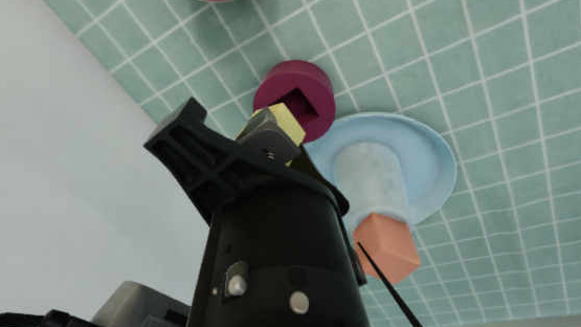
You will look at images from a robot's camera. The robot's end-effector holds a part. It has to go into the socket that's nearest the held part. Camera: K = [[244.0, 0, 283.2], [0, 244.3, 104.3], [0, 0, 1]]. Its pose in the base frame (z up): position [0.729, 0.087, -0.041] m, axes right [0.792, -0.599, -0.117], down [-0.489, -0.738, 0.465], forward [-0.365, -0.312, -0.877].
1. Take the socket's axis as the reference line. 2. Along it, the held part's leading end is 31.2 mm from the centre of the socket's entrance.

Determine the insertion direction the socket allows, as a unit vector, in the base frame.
[0.00, 0.00, -1.00]
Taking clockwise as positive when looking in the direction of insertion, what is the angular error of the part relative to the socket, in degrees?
3°
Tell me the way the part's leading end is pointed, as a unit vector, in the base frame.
[0.42, 0.00, -0.91]
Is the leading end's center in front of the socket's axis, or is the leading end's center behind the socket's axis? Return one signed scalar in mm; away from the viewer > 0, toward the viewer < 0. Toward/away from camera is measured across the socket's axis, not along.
-4.7
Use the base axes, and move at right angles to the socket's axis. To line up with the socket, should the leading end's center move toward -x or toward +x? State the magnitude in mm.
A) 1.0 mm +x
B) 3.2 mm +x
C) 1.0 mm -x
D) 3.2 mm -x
B
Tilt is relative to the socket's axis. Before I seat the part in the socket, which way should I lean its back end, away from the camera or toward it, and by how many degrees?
Toward the camera, by 19 degrees.
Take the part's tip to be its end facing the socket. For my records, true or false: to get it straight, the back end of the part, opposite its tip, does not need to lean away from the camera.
True
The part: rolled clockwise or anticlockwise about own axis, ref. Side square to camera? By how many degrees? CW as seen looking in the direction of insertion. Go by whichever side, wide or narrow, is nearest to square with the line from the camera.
29° clockwise
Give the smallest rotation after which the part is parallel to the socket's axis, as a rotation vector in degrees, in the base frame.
[0, 25, 0]
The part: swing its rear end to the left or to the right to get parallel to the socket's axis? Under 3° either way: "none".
Right
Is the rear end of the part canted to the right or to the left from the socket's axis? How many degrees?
17° left
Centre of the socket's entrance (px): (293, 111)
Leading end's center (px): (280, 122)
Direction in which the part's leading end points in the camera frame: [0.44, -0.63, 0.64]
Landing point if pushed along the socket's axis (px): (284, 104)
